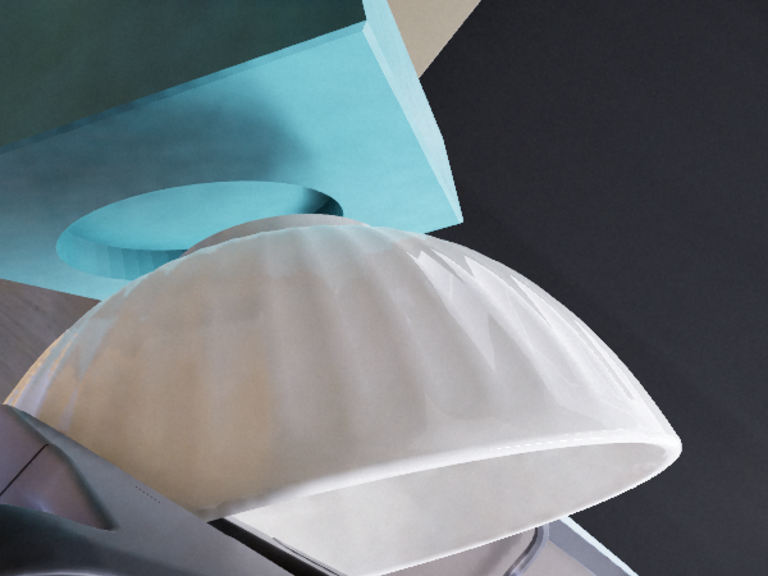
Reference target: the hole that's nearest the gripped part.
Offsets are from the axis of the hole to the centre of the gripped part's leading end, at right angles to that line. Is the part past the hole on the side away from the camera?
No

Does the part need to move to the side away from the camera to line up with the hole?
Yes

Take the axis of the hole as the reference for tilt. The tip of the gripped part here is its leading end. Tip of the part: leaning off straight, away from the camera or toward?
Away

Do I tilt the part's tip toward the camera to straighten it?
Yes.

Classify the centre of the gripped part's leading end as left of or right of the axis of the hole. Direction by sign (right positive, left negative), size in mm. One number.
17.0

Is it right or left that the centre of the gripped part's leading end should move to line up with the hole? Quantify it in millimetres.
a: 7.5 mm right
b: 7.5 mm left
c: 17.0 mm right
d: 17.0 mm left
d

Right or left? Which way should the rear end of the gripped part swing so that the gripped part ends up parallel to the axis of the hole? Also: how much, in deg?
right, 1 degree
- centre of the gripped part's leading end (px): (284, 282)
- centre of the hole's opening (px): (209, 239)
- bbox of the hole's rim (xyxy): [57, 181, 343, 280]
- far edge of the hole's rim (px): (221, 275)
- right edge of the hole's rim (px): (343, 219)
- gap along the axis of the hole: 24.9 mm
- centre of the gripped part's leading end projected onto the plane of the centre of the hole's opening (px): (265, 187)
